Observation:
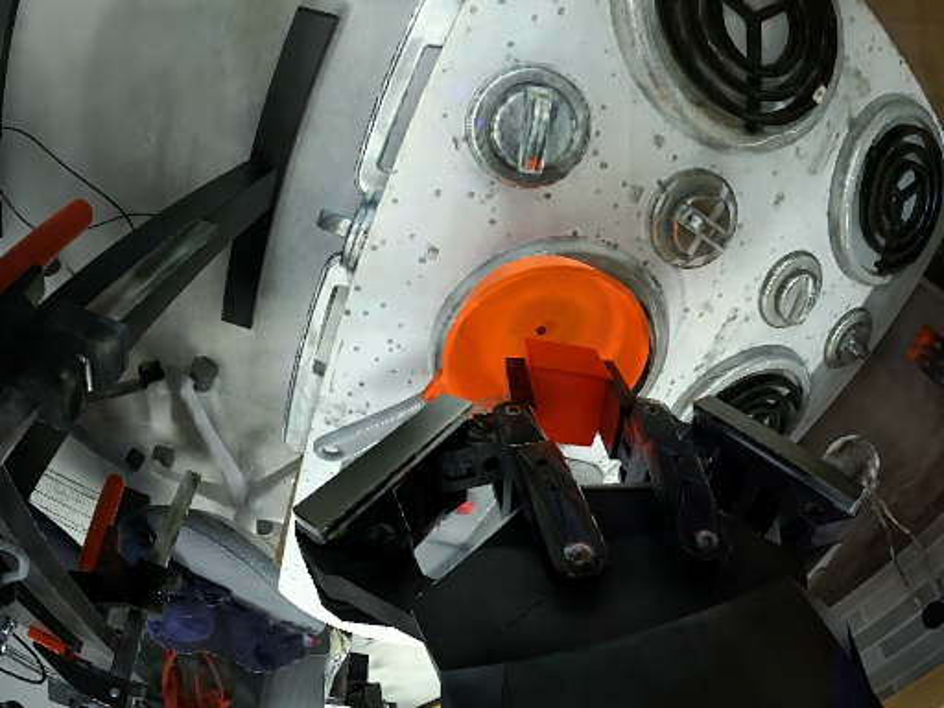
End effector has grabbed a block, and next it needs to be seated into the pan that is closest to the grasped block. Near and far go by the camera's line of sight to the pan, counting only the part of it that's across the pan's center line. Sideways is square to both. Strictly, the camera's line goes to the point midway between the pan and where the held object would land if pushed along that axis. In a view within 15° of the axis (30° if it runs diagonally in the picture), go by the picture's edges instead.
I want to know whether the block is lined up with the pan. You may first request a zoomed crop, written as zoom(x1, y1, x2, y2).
zoom(360, 180, 740, 560)
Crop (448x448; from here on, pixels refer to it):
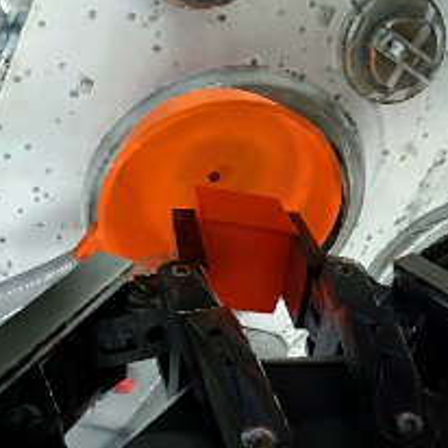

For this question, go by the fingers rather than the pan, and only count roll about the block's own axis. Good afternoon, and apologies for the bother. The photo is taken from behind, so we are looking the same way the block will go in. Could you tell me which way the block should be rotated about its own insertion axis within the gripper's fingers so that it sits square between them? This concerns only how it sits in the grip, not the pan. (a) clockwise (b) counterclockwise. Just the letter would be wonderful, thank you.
b

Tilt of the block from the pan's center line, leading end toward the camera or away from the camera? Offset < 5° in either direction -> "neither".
Away

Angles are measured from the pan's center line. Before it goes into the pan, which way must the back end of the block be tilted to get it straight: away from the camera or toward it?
The back end must be tilted 13° away from the camera.

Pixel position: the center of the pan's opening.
[224, 215]

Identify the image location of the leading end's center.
[227, 229]

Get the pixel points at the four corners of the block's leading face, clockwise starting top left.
[194, 183], [279, 197], [257, 270], [177, 259]

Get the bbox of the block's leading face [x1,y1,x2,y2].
[177, 183, 279, 270]

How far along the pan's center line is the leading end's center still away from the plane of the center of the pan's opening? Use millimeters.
7.8 mm

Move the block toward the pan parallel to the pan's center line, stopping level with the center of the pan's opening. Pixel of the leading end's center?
[223, 215]
